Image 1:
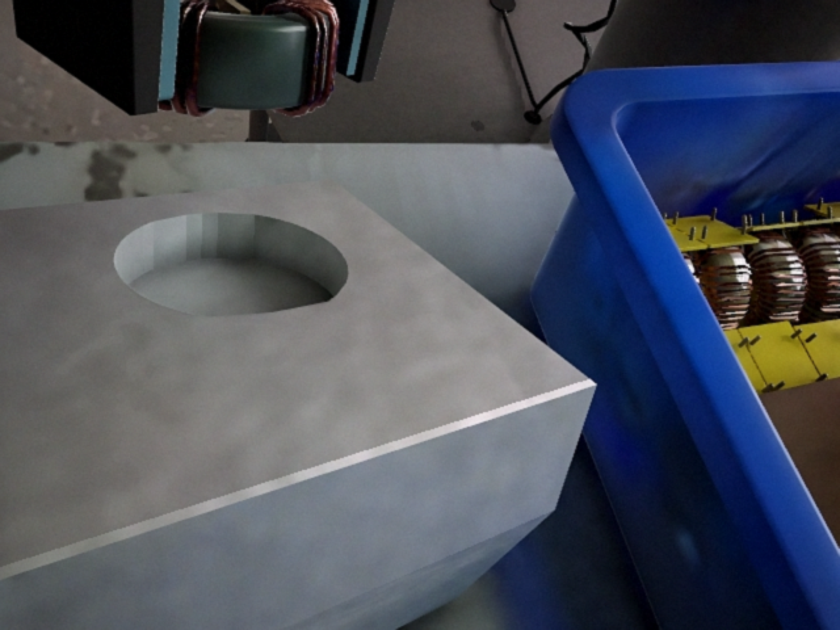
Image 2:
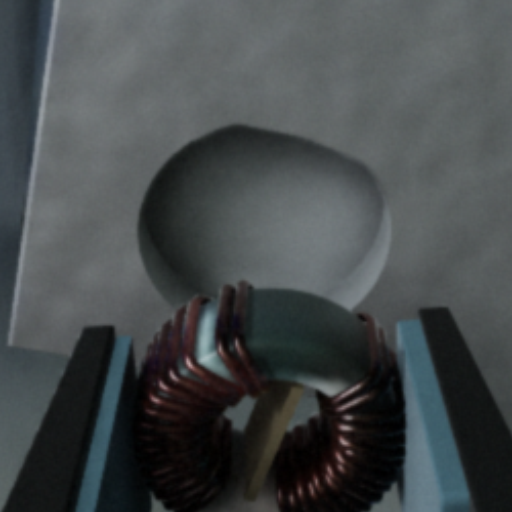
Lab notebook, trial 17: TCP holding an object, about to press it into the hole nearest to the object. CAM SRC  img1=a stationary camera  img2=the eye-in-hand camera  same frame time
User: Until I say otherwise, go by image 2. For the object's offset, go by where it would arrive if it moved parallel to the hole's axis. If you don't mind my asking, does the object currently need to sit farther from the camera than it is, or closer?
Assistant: closer

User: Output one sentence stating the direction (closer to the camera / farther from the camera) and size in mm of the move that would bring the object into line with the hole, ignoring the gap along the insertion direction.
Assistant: Move it 5 mm closer to the camera.

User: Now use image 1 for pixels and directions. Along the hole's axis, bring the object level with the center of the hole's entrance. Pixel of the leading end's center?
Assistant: (215, 248)

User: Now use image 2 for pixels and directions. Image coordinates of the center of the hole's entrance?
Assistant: (265, 237)

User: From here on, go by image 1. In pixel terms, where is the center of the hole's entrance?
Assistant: (235, 259)

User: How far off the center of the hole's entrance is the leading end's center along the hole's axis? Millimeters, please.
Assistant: 29 mm

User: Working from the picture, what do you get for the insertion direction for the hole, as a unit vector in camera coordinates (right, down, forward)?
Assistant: [-0.16, 0.85, 0.50]

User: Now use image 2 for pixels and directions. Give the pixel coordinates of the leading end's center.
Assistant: (269, 373)

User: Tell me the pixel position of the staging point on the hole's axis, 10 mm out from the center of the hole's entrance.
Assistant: (265, 269)

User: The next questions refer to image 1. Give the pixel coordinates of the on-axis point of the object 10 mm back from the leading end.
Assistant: (222, 31)

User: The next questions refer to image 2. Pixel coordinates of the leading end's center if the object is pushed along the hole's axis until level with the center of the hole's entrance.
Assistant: (267, 265)

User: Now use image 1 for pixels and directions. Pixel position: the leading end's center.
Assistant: (221, 93)

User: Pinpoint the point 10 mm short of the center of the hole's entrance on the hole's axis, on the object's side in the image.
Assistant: (237, 209)

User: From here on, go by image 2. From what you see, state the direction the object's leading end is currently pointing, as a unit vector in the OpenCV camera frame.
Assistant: [-0.05, -0.52, 0.85]
